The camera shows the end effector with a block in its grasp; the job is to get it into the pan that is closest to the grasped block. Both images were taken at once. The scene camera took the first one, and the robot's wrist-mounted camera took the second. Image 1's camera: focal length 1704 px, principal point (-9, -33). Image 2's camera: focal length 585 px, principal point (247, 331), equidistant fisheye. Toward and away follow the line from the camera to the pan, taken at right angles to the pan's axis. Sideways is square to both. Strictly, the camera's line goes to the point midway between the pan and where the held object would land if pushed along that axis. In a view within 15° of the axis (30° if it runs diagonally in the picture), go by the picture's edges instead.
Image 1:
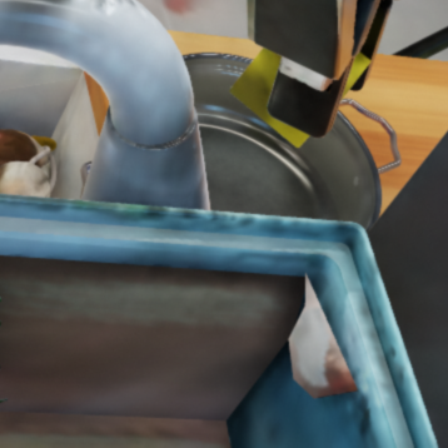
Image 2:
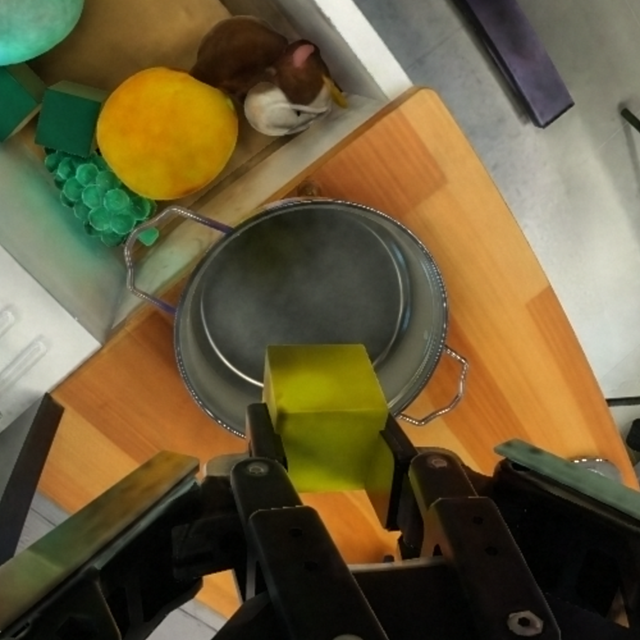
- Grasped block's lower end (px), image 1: (279, 100)
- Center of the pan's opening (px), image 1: (255, 152)
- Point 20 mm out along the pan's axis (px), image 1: (277, 116)
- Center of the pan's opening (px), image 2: (316, 338)
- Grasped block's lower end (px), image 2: (310, 385)
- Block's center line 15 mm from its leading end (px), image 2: (318, 419)
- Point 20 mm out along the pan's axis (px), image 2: (327, 367)
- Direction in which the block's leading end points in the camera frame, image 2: [-0.07, -0.55, 0.83]
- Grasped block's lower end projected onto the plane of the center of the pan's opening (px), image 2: (294, 334)
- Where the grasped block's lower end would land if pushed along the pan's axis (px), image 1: (242, 161)

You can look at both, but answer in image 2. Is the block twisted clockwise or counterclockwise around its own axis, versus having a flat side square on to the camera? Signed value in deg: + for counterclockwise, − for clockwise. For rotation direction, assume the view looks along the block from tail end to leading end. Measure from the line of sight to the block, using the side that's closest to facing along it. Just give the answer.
-17

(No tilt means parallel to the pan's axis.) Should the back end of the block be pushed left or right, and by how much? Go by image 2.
Right, 2°

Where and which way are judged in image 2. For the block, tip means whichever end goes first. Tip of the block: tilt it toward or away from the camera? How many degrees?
Away, 7°

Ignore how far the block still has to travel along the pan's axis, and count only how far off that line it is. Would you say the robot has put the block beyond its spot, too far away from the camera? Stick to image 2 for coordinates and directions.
No

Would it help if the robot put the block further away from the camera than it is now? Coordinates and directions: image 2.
Yes

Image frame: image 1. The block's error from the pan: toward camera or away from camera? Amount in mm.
Toward camera, 8.0 mm.

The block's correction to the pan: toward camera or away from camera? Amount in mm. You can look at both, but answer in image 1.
Away from camera, 8.0 mm.
